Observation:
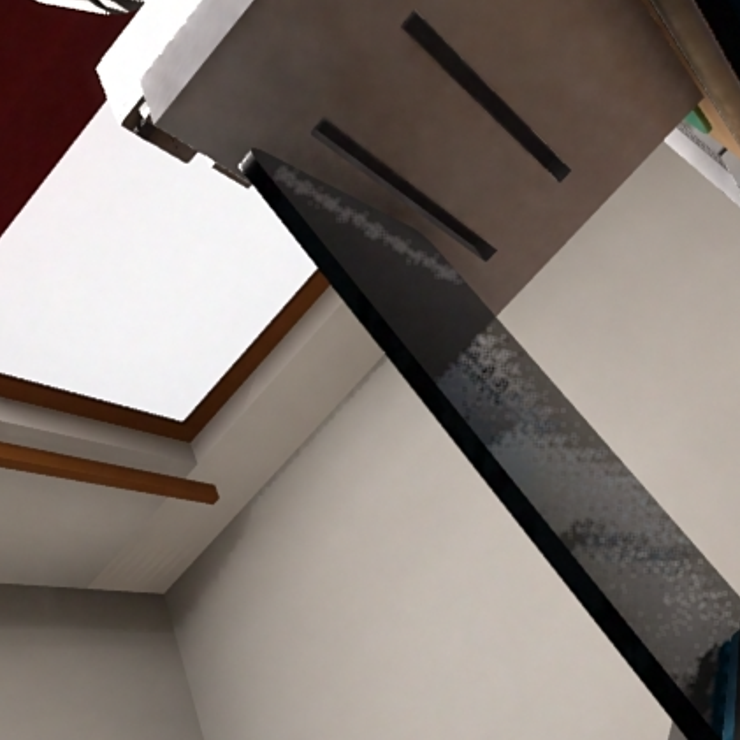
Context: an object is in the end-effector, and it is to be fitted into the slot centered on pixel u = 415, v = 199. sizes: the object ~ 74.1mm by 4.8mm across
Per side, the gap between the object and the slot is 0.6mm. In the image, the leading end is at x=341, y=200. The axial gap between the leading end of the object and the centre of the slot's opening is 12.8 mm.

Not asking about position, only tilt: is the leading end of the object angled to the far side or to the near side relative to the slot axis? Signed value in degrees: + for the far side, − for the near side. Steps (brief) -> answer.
If it were straight, the object would be seen about 32° from end-on
It's seen about 50° from end-on
Its tail end leans 50 - 32 = 18° to the far side, so its leading end points to the near side
So: -18
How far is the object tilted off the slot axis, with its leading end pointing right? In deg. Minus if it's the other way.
-6
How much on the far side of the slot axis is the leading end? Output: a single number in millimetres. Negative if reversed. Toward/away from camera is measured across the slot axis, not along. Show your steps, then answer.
Leading end at x=341, y=200, slot at x=415, y=199
Gap along the axis ≈ 12.8 mm
Pushed straight in, it lands at x=327, y=178
Its miss has a component of 63.7 px to the near side
Scale that way ≈ 3.05 px/mm
Offset = 63.7 / 3.05 = 20.9 mm
So: -20.9
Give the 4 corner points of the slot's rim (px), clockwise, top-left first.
x=323, y=117, x=497, y=250, x=486, y=262, x=309, y=133
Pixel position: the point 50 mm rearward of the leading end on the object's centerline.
x=446, y=326
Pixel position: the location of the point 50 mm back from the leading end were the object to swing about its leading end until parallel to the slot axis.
x=404, y=305
